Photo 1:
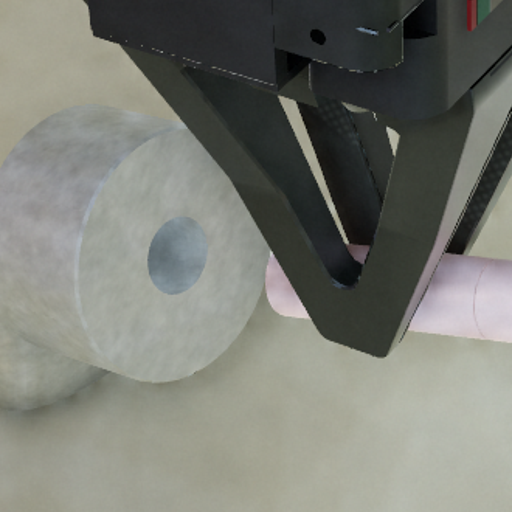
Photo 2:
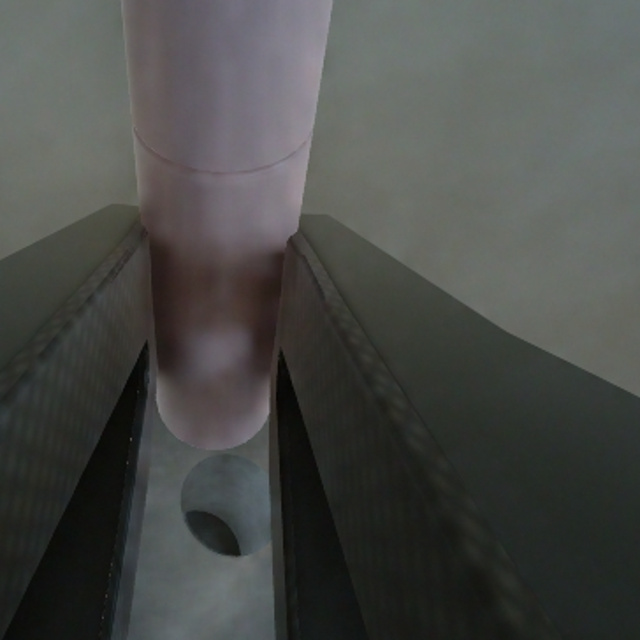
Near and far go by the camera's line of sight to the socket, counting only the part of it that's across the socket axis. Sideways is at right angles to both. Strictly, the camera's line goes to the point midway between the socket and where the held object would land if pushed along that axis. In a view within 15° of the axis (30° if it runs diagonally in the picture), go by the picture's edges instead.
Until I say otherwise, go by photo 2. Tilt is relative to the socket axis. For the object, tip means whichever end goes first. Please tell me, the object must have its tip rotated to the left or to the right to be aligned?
To the left.
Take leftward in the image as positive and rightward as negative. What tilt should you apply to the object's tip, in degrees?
11°
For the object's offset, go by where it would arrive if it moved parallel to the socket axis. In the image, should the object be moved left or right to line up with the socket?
Right
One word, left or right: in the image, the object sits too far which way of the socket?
left
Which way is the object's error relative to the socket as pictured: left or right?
Left
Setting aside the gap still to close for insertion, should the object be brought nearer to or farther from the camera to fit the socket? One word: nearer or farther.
nearer
